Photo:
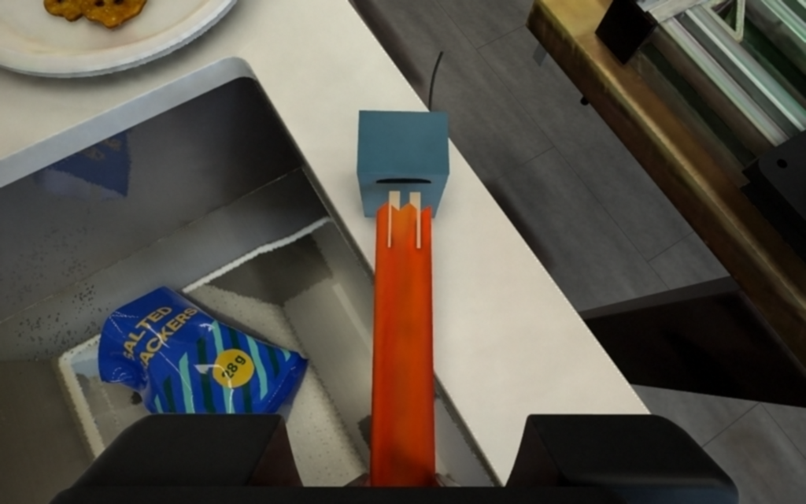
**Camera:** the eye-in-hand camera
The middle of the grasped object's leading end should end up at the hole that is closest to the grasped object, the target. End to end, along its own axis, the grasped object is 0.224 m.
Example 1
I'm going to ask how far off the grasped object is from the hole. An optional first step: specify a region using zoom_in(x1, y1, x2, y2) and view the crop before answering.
zoom_in(200, 130, 480, 410)
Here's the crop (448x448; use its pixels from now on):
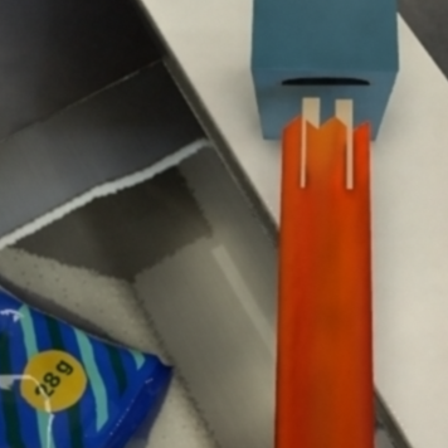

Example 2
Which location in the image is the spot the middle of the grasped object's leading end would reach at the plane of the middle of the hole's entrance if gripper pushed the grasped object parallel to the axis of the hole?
[327, 83]

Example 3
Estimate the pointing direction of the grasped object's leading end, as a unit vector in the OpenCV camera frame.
[0.01, -0.96, 0.27]

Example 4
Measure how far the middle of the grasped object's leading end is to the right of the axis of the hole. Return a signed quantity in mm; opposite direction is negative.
1

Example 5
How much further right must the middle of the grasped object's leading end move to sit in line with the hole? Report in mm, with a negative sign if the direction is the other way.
-1

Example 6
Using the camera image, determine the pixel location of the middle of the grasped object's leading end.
[327, 100]

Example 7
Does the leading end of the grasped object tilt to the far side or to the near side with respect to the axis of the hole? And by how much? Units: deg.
0°

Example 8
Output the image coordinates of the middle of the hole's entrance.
[325, 81]

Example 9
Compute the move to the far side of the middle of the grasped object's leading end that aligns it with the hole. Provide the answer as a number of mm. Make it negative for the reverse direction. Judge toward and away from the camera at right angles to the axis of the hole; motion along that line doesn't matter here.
-2

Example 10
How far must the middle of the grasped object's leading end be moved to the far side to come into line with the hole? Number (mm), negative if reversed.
-2
